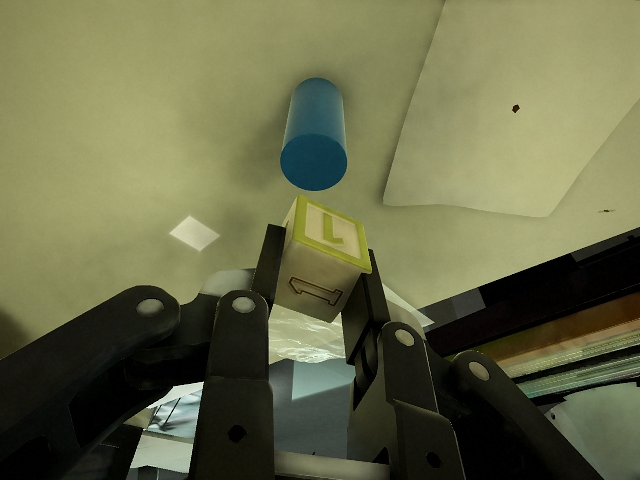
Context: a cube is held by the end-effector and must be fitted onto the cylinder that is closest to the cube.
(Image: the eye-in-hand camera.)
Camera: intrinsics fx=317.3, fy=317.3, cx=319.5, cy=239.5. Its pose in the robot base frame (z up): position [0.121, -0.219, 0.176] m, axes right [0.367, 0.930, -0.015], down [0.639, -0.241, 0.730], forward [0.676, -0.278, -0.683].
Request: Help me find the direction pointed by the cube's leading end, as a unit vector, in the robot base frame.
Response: [0.17, -0.07, -0.98]
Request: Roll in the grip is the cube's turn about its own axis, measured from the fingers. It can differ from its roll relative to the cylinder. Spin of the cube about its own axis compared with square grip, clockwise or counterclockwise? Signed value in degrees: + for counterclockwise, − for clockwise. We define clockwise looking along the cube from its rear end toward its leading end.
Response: -10
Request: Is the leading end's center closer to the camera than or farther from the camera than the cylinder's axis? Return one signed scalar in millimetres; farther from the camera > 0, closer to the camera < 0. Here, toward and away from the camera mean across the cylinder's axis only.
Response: 18.5
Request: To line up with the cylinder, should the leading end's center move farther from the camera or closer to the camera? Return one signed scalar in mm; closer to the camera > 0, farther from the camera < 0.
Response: 18.5
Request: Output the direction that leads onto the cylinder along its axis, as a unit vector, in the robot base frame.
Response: [0.00, 0.00, -1.00]
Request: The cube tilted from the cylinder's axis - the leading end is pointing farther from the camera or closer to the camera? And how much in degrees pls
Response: farther, 10°
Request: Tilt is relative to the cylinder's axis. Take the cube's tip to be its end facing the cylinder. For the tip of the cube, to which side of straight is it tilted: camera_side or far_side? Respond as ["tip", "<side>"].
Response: ["tip", "far_side"]
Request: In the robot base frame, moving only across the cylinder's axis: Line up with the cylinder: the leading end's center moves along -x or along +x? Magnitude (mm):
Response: -x, 17.7 mm
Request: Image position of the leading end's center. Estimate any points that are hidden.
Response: [315, 235]
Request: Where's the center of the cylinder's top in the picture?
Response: [313, 165]
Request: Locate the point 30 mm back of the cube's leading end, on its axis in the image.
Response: [313, 287]
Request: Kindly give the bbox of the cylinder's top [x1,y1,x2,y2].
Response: [280, 134, 347, 191]
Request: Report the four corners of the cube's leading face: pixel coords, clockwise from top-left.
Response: [298, 192], [364, 221], [329, 272], [269, 249]
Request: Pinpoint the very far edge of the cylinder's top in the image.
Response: [312, 191]
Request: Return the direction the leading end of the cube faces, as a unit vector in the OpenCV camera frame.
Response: [0.01, -0.59, 0.80]
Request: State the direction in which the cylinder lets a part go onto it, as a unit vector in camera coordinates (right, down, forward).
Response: [0.01, -0.73, 0.68]
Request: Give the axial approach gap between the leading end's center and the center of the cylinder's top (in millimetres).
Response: 24.1 mm
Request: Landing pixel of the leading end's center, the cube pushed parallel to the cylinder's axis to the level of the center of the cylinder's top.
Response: [316, 198]
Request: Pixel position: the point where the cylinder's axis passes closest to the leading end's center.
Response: [311, 201]
